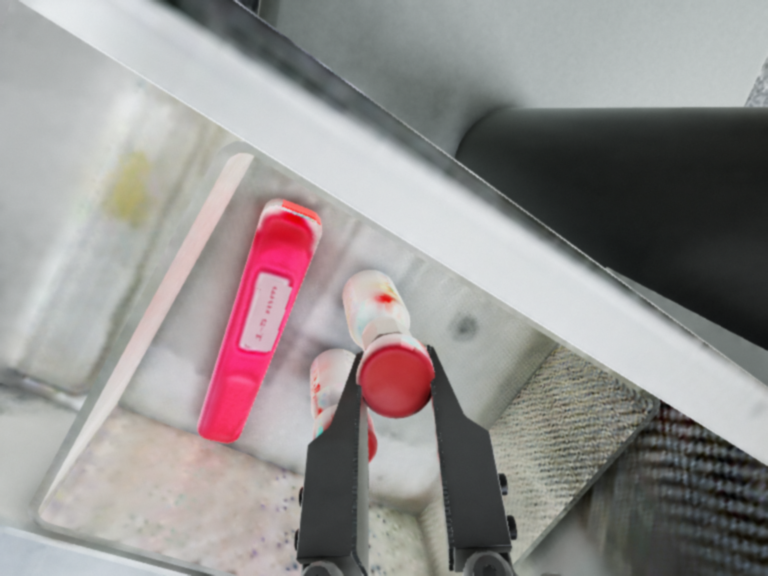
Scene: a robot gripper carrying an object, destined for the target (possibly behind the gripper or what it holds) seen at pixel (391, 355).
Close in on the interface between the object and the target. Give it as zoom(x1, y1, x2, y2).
zoom(310, 320, 450, 460)
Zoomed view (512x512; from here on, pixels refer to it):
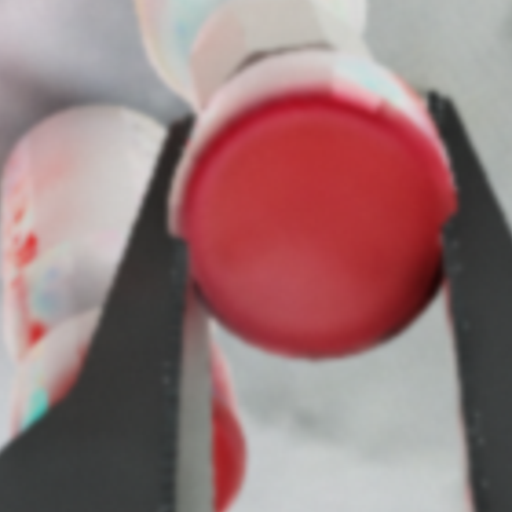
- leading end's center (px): [317, 178]
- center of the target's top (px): [296, 128]
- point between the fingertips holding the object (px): [312, 111]
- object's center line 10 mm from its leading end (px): [313, 215]
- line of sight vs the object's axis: 17 degrees
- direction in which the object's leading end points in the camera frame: [0.05, -0.12, 0.99]
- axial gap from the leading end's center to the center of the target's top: 8 mm
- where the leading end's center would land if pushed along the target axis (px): [300, 131]
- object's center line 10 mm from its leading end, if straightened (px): [340, 243]
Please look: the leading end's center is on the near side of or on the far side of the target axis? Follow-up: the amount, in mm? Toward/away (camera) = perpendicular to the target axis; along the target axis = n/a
0 mm
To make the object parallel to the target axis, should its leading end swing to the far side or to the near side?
near side
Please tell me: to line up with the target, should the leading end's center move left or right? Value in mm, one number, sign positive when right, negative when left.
0
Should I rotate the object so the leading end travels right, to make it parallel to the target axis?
no
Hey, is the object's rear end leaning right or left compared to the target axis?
left
